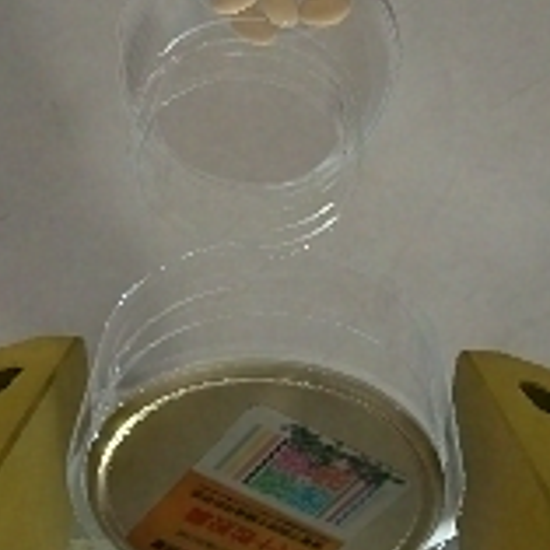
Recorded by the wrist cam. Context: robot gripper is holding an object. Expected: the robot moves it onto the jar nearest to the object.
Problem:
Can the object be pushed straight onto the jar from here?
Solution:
Not yet. Move the object 0.006 m left and 0.005 m to the near side. Then guide it straight on.

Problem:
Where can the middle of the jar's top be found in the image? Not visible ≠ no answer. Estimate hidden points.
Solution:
(241, 171)

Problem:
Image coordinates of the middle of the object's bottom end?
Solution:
(271, 378)

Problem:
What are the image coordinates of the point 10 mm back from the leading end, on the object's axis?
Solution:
(266, 454)

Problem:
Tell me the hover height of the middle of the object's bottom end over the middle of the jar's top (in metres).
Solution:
0.031 m

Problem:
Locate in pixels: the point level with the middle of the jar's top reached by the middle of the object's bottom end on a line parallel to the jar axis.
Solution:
(281, 205)

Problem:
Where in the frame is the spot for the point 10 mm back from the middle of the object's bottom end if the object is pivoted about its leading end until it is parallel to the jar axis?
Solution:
(266, 456)
